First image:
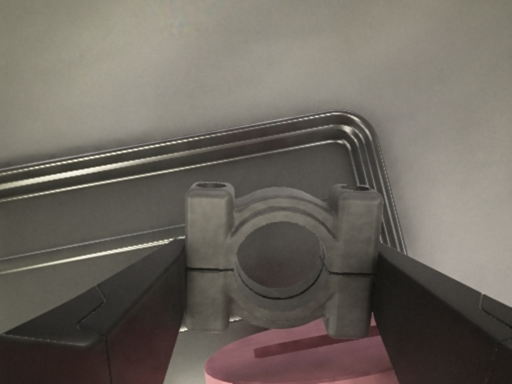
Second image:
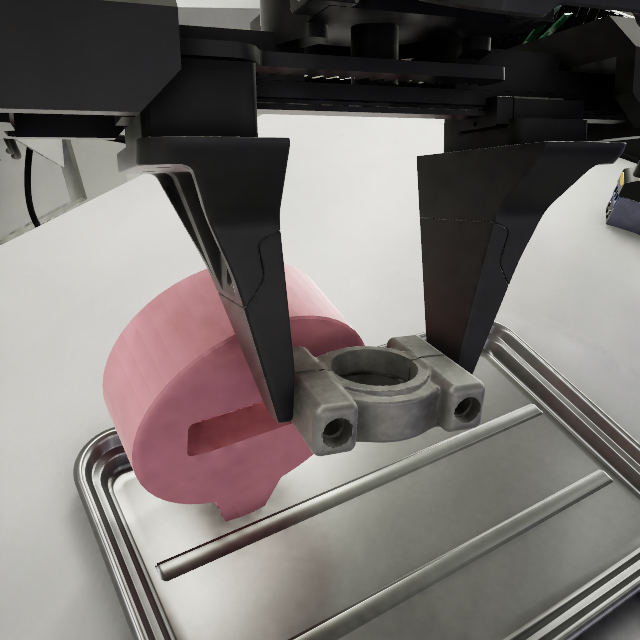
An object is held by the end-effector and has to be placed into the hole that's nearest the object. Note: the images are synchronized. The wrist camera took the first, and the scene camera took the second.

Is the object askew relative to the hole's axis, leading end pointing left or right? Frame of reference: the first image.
Left
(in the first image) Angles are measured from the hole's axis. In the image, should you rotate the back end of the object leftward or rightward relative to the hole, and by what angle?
Leftward, 13°
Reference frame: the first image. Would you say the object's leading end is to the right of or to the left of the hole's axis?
Left
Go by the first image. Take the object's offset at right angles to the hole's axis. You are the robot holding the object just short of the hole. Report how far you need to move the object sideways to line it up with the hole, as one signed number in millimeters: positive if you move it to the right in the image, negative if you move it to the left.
+14.0 mm
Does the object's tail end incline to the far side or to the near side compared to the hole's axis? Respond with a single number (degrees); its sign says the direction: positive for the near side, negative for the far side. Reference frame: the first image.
+20
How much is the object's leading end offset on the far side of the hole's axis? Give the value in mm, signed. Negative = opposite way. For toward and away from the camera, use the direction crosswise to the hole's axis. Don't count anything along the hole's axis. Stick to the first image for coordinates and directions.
-34.7
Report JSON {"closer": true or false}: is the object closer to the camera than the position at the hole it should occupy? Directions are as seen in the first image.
{"closer": true}
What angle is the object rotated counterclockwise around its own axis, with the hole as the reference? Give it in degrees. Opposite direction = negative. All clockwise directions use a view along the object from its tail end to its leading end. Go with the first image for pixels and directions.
-3
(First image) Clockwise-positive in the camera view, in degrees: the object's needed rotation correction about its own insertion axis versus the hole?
-3°
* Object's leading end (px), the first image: (276, 326)
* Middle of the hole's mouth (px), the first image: (325, 339)
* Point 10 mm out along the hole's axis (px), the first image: (320, 310)
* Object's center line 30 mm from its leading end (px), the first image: (282, 220)
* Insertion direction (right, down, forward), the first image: [0.17, 0.97, -0.16]
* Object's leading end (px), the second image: (343, 360)
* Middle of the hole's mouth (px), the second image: (260, 418)
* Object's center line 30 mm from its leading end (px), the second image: (388, 405)
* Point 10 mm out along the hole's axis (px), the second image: (274, 440)
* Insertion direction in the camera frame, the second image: [-0.50, -0.62, 0.61]
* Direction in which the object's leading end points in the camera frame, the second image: [-0.36, -0.34, 0.87]
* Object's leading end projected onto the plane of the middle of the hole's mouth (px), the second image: (322, 333)
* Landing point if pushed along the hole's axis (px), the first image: (285, 376)
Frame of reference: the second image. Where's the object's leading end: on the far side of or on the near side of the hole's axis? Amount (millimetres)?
Near side, 19.2 mm
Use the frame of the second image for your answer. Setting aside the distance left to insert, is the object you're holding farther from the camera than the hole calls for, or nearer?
Nearer
